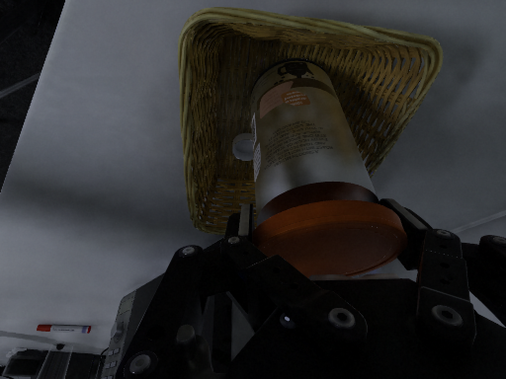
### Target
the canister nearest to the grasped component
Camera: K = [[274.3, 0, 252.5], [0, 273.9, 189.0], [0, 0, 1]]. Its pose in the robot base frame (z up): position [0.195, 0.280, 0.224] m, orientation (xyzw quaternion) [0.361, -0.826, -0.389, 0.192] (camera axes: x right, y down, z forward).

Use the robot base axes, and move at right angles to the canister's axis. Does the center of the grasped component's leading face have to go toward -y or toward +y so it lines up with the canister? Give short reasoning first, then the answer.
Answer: Move to the right ≈ -0.5 mm, along [-0.43, -0.91, 0.00]
Move away from the viewer ≈ 12.6 mm, along [-0.91, 0.43, 0.00]
y: -0.5 × -0.91 + 12.6 × 0.43 = 5.9 mm
Answer: +y
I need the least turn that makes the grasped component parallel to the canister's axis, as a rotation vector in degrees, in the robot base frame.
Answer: [2, 2, 0]
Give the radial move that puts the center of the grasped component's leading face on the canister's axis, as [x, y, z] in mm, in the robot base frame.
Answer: [-11.2, 5.8, 0.0]
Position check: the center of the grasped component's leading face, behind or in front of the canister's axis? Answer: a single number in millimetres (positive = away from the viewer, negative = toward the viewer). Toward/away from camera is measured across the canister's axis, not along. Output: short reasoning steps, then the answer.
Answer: Leading end at (321, 240), canister at (316, 220)
Gap along the axis ≈ 19.6 mm
Pushed straight on, it lands at (315, 209)
Its miss has a component of 11.5 px toward the viewer
Scale that way ≈ 0.91 px/mm
Offset = 11.5 / 0.91 = 12.6 mm
Answer: -12.6
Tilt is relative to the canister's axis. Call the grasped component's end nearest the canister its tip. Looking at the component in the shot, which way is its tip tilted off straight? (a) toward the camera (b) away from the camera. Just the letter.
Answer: a
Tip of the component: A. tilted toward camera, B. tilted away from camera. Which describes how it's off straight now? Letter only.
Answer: A
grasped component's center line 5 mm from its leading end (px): (323, 249)
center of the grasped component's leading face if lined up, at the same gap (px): (323, 250)
